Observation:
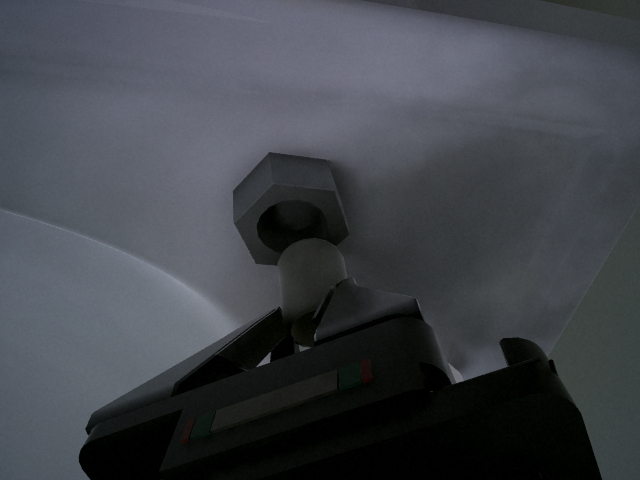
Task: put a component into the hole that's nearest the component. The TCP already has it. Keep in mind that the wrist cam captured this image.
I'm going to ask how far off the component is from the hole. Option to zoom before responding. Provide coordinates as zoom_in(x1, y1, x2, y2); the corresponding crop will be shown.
zoom_in(240, 140, 440, 340)
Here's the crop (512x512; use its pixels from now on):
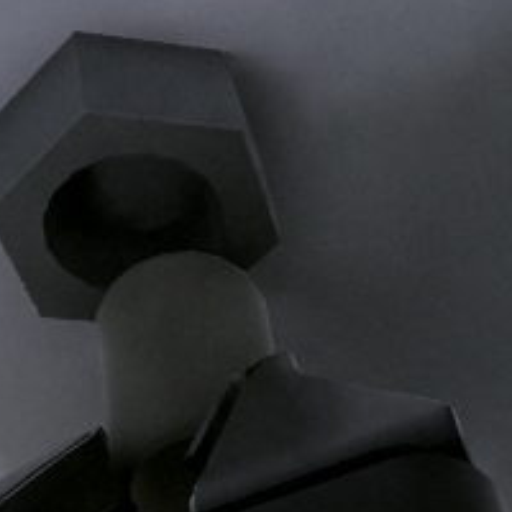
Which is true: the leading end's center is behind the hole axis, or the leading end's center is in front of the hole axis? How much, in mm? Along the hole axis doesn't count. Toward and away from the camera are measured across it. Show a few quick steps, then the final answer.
Leading end at (182, 310), hole at (137, 228)
Gap along the axis ≈ 2.9 mm
Pushed straight in, it lands at (180, 296)
Its miss has a component of 74.5 px away from the viewer
Scale that way ≈ 5.41 px/mm
Offset = 74.5 / 5.41 = 13.8 mm
Final answer: behind, 13.8 mm
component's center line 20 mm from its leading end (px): (201, 415)
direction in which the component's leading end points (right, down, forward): [-0.13, -0.65, 0.74]
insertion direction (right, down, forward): [-0.13, -0.64, 0.75]
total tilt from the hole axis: 1 degree
